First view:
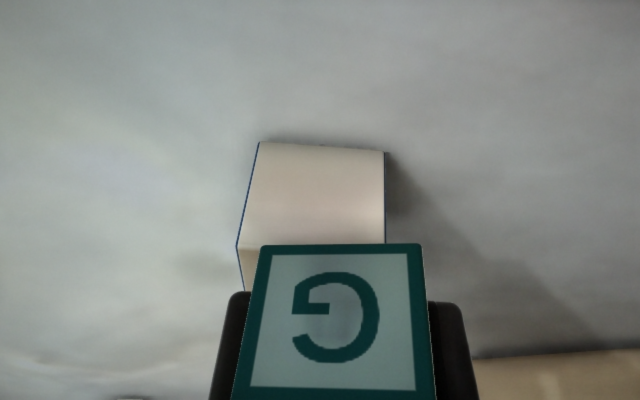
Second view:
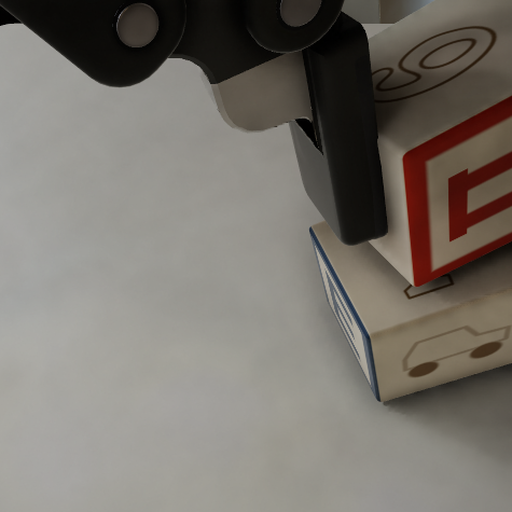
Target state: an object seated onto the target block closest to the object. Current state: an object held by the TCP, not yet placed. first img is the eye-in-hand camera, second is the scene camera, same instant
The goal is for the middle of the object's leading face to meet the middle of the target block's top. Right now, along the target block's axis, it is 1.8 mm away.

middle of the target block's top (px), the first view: (309,289)
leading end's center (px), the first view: (345,287)
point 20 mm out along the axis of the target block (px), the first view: (299,382)
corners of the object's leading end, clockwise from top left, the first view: (259,242), (422,240), (416,323), (285,322)
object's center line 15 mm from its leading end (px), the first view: (342,356)
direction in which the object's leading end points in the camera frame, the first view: [0.07, -0.73, 0.68]
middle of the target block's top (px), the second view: (415,246)
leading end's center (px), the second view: (442,202)
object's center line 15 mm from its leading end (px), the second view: (440,138)
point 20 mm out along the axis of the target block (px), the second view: (413,170)
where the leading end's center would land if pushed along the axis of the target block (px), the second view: (442,208)
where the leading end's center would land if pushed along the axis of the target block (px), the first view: (345,279)

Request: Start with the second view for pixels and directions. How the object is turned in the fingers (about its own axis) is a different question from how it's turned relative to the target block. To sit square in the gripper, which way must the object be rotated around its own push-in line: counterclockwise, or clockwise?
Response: It must be rotated clockwise, by 8 degrees.

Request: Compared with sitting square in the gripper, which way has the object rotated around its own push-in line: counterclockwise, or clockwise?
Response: It has rotated counterclockwise, by 8 degrees.

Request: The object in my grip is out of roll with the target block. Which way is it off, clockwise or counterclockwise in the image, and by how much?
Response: Counterclockwise, by 9°.

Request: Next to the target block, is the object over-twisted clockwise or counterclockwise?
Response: counterclockwise

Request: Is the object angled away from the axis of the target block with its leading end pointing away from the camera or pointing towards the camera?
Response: towards

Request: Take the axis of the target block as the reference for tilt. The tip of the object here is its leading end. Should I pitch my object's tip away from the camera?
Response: Yes.

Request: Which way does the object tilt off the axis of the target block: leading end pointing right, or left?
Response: right

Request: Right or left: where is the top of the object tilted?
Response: left

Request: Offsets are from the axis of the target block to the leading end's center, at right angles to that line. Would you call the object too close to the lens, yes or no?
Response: No
